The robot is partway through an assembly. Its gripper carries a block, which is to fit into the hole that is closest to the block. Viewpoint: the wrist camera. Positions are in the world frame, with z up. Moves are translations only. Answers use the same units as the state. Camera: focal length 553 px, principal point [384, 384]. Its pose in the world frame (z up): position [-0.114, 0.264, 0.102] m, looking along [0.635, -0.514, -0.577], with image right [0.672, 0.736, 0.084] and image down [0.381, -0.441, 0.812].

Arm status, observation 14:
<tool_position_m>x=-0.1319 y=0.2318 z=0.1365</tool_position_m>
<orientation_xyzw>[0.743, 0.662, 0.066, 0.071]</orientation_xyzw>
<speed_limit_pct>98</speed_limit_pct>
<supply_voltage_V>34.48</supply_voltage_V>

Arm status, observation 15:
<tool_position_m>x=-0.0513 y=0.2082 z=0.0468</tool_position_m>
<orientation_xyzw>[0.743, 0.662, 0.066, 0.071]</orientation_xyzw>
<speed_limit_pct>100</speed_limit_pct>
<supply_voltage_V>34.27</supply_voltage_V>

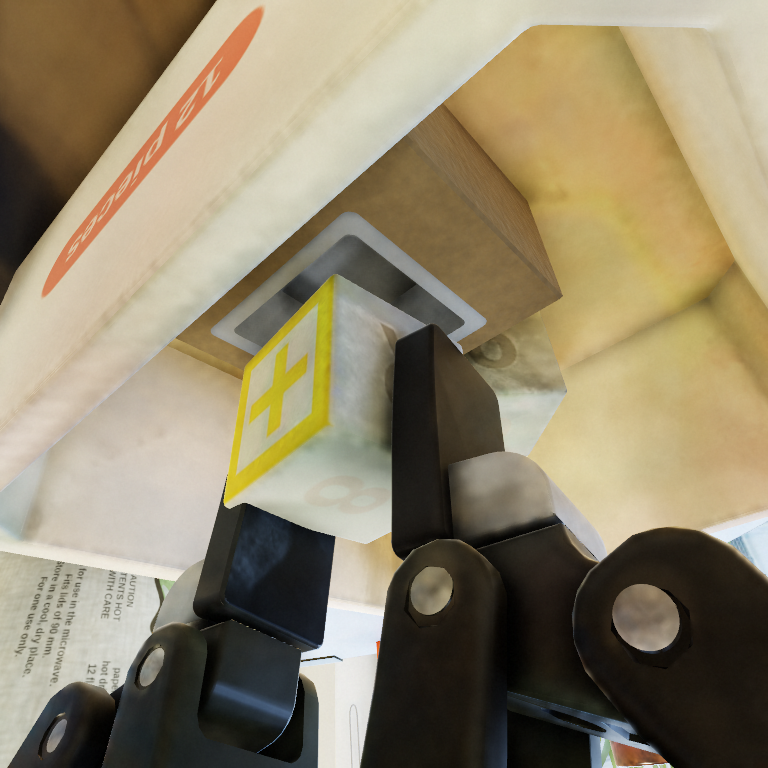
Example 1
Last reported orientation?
[0.743, 0.662, 0.066, 0.071]
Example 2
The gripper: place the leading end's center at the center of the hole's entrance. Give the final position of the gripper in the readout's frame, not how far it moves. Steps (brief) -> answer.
Now at x=-0.0513 y=0.2082 z=0.0468
Move by x=-0.0036 y=0.0035 z=-0.0023
x: -0.0513 - 0.0036 = -0.0549
y: 0.2082 + 0.0035 = 0.2117
z: 0.0468 - 0.0023 = 0.0445
So: x=-0.0549 y=0.2117 z=0.0445
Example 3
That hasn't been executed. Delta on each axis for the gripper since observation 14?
x=0.0806 y=-0.0236 z=-0.0897
